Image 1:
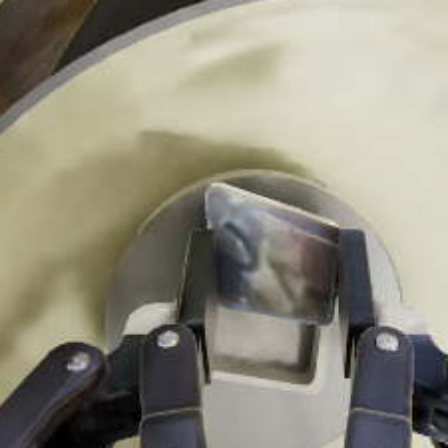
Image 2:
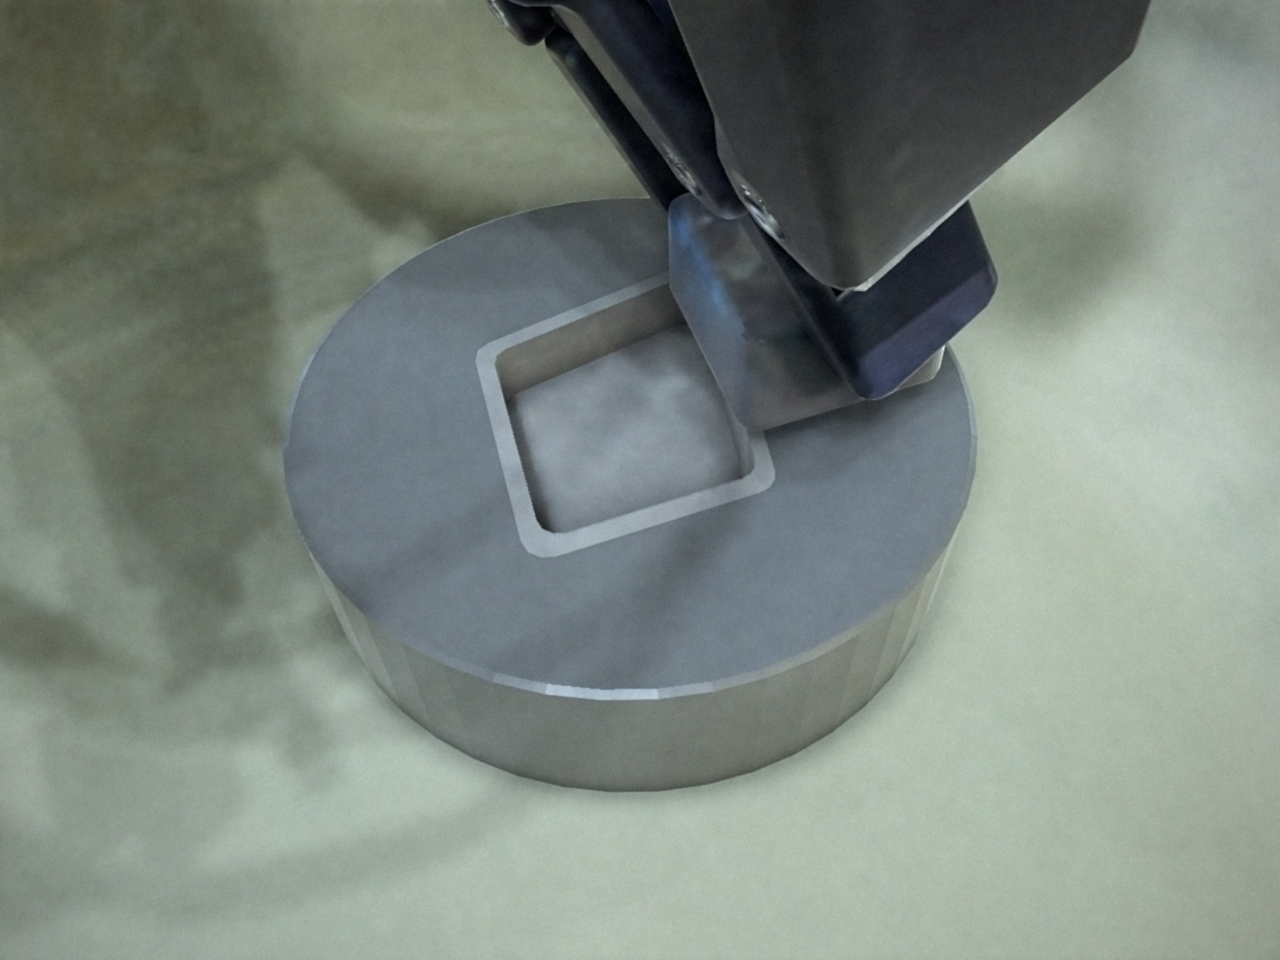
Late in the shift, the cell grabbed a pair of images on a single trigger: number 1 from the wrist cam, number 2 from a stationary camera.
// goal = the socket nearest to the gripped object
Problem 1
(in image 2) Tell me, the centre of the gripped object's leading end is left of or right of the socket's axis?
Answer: Right
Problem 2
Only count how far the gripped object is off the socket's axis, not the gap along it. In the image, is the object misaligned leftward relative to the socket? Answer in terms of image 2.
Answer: No
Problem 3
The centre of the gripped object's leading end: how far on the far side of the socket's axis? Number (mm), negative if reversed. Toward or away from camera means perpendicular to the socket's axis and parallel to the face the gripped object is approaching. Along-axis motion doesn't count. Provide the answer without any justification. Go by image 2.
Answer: 11.5
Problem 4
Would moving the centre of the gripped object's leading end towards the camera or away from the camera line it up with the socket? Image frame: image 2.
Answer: Towards
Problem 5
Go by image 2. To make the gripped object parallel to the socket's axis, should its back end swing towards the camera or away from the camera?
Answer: Towards
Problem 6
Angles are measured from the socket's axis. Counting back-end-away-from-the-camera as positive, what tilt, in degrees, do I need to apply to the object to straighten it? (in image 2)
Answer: -3 degrees
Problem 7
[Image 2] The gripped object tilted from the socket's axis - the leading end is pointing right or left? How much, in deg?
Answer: 1 degree right
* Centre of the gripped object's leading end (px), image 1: [269, 247]
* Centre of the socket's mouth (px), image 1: [258, 325]
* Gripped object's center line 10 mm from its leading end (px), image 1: [270, 254]
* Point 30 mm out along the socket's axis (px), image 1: [264, 362]
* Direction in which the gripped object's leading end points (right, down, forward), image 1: [-0.03, -0.13, 0.99]
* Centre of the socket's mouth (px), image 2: [629, 391]
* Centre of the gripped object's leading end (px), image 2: [803, 316]
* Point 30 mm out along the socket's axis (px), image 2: [622, 214]
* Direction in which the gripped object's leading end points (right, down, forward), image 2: [0.04, 0.69, 0.72]
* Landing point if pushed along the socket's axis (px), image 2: [799, 345]
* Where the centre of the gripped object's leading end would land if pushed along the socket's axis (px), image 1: [268, 244]
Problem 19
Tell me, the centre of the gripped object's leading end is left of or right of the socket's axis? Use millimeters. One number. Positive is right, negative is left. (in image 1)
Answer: 9.7
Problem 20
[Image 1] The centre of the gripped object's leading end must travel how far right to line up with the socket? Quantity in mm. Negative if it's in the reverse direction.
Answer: -9.7
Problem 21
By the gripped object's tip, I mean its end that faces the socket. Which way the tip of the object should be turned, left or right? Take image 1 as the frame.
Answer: It should be turned to the left.
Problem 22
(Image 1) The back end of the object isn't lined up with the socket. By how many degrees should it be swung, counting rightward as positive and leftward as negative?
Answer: +3°
